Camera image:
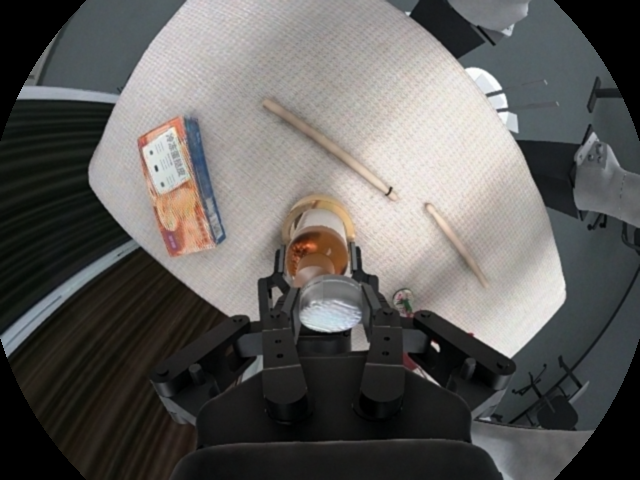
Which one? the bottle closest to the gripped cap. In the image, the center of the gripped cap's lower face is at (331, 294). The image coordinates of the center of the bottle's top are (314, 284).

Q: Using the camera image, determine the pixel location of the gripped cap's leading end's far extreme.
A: (329, 310)
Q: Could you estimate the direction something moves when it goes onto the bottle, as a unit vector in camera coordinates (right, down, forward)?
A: [0.01, -0.35, 0.94]
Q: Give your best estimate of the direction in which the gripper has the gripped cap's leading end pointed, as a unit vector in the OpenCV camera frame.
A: [0.01, -0.64, 0.77]
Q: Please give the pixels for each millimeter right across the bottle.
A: 1.2
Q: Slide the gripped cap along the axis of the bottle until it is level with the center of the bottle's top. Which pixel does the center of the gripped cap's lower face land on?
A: (329, 270)
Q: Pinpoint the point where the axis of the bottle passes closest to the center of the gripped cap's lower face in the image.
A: (312, 309)
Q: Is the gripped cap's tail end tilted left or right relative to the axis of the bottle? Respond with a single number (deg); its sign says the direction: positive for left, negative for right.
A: 0
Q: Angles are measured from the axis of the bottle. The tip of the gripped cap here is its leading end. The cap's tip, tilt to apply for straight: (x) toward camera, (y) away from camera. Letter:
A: y
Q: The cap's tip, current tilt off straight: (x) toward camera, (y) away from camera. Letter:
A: x
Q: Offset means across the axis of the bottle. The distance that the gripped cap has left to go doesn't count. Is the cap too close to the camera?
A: Yes.
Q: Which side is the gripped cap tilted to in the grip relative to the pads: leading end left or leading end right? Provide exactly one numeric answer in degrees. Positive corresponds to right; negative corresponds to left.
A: 0
